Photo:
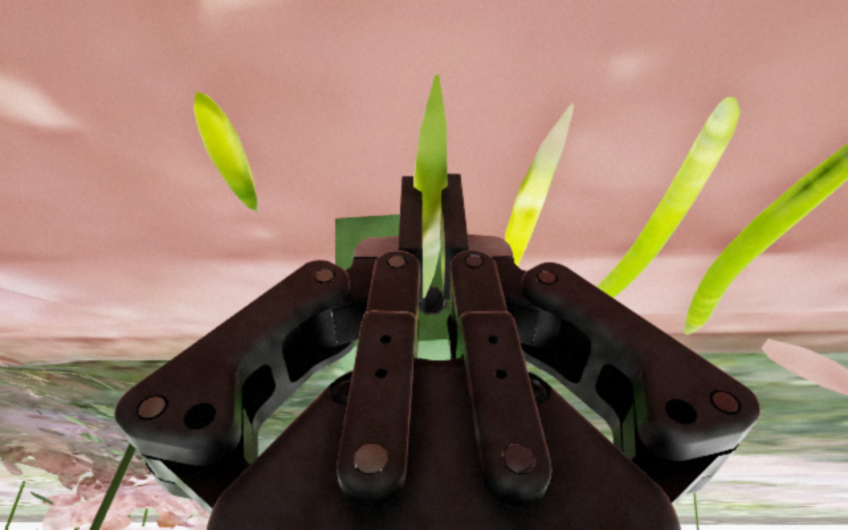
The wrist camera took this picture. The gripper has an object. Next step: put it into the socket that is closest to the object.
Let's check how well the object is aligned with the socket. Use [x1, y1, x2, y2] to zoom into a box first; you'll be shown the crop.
[350, 220, 490, 360]
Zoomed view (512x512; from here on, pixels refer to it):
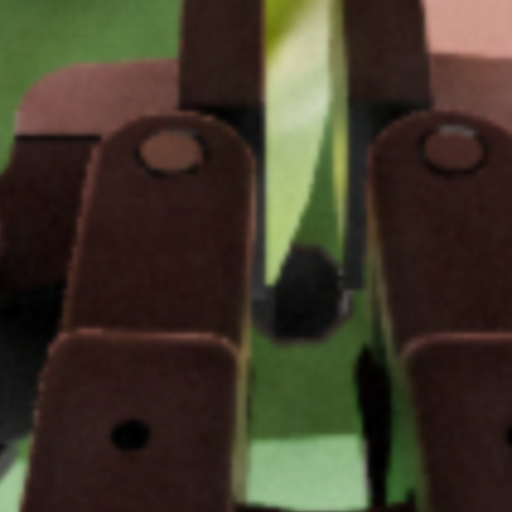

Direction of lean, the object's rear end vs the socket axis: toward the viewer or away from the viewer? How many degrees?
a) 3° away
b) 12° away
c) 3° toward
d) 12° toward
b

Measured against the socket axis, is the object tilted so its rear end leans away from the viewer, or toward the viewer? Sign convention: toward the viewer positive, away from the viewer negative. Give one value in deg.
-12

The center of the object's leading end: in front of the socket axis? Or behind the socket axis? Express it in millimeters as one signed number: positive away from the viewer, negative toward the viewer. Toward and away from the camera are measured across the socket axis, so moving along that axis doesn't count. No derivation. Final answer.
0.4

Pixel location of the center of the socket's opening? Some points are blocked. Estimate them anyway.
[295, 293]

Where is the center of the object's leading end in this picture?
[268, 282]

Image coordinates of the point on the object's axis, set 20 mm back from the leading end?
[275, 164]

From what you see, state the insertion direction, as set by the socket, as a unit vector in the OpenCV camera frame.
[-0.01, 0.48, 0.88]

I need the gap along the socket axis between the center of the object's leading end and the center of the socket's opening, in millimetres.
1.9 mm

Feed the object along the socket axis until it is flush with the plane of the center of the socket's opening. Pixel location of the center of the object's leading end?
[268, 289]
